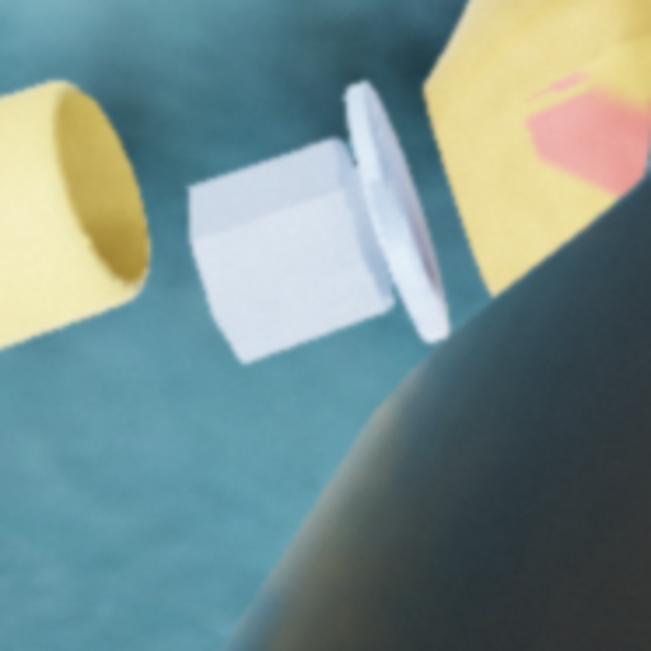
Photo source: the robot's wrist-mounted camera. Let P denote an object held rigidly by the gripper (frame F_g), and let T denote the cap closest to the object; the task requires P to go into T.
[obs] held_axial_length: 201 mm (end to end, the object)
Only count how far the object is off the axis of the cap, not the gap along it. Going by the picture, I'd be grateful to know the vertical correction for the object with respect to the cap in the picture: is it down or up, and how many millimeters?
Up, 15.1 mm
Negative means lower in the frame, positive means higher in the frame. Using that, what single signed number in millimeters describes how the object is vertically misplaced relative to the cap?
-15.1 mm
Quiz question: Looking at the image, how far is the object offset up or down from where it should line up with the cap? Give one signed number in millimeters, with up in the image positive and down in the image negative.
-15.1 mm
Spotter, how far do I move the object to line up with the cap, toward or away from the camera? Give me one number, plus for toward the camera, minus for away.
-2.8 mm
